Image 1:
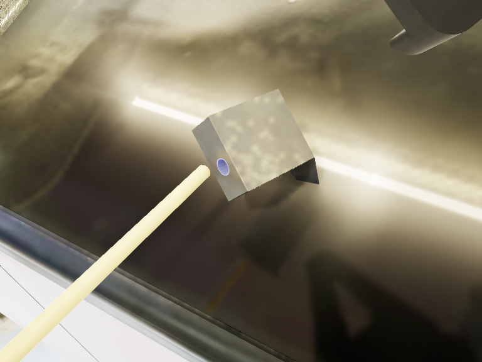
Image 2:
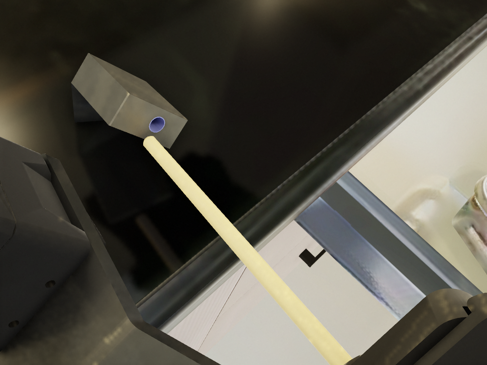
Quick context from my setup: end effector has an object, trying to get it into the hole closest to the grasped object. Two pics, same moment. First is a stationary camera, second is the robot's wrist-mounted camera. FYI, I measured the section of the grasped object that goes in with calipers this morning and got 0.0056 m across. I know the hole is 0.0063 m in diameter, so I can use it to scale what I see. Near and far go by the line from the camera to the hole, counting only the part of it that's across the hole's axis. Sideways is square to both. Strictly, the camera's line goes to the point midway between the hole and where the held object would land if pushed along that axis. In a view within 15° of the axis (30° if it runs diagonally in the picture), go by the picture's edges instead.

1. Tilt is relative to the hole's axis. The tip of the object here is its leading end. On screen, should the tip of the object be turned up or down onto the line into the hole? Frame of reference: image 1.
down
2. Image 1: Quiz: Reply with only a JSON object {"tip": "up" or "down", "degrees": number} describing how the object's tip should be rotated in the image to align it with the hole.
{"tip": "down", "degrees": 17}
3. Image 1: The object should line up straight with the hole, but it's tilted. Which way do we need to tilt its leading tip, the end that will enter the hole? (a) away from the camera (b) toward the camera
a
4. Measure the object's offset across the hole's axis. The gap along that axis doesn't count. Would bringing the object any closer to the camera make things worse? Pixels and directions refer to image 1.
No
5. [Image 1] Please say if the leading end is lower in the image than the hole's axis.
No
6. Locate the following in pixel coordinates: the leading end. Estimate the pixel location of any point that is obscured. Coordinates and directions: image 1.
(206, 168)
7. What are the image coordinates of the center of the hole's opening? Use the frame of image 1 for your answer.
(222, 167)
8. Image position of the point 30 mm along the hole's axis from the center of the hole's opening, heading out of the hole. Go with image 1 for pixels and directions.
(158, 197)
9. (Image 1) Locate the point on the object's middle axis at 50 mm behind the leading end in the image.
(111, 259)
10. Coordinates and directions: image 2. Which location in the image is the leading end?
(147, 139)
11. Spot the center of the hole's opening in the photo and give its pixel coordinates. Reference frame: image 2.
(157, 124)
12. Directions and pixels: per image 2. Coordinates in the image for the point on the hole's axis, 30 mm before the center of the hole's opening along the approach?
(196, 164)
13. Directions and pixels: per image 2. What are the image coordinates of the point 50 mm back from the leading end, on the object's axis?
(227, 231)
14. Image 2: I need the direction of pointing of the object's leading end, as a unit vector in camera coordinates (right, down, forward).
[-0.64, -0.69, 0.34]
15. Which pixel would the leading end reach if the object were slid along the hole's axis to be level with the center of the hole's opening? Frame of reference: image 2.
(144, 136)
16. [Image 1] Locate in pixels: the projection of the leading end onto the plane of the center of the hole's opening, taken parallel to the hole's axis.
(212, 166)
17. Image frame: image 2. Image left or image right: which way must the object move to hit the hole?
Image right
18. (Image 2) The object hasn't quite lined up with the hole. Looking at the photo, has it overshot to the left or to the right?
It has overshot to the left.
